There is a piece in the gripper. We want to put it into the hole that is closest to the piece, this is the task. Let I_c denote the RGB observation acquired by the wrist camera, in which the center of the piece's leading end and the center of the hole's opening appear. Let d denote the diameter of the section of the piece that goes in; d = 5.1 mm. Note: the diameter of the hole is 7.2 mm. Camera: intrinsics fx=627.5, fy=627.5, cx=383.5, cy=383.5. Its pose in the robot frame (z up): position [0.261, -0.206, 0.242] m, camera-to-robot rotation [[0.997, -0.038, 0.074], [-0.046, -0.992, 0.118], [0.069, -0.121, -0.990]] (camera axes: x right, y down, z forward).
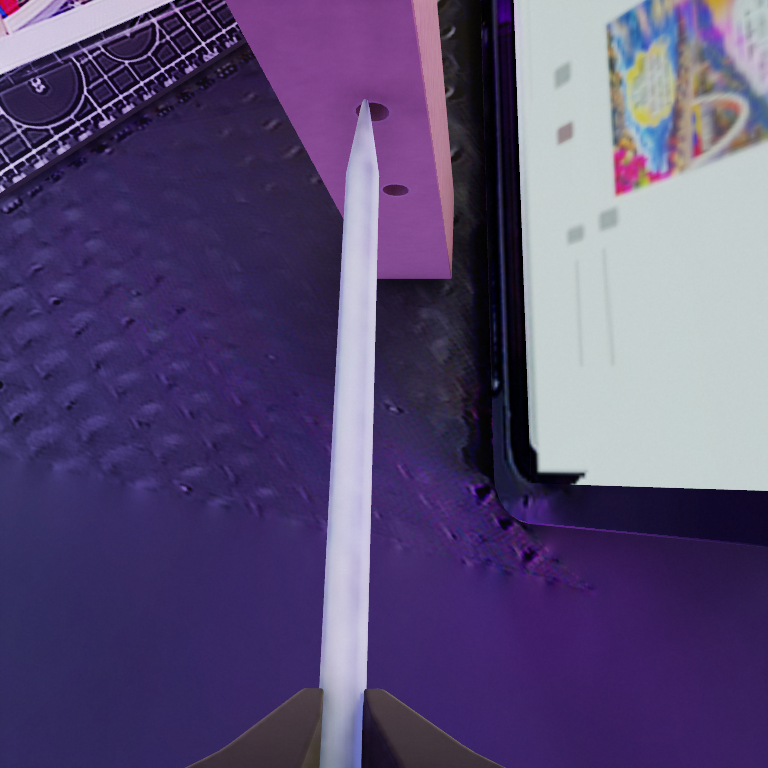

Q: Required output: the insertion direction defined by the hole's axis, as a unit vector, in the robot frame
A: [0.09, 1.00, 0.00]
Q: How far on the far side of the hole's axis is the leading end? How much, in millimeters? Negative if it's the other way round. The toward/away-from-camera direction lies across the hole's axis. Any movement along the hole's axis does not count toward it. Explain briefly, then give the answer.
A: Leading end at (365,100), hole at (372,112)
Gap along the axis ≈ 1.8 mm
Pushed straight in, it lands at (365,92)
Its miss has a component of 19.5 px towards the camera
Scale that way ≈ 2.77 px/mm
Offset = 19.5 / 2.77 = 7.0 mm
So: -7.0
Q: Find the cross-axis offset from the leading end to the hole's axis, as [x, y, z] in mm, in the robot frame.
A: [1.7, -0.2, -7.0]
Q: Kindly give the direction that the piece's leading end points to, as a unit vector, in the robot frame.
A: [0.08, 0.96, -0.26]
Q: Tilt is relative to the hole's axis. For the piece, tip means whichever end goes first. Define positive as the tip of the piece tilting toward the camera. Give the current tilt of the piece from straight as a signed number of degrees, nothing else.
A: -15
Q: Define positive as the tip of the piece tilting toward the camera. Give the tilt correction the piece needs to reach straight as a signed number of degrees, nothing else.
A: 15
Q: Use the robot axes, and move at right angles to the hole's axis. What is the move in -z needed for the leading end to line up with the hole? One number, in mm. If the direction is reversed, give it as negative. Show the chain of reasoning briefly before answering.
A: Move right ≈ 1.6 mm, along [1.00, -0.09, 0.02]
Move away from the camera ≈ 7.1 mm, along [0.02, 0.00, -1.00]
z: 1.6 × 0.02 + 7.1 × -1.0 = -7.1 mm
So: 7.1
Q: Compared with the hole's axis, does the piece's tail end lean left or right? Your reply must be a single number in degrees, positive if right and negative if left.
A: 1
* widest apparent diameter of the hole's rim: 34 px
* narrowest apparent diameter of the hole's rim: 19 px
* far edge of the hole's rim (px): (371,121)
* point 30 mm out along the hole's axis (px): (365,249)
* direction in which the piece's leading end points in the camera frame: [0.02, -0.93, 0.38]
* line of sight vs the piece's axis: 44°
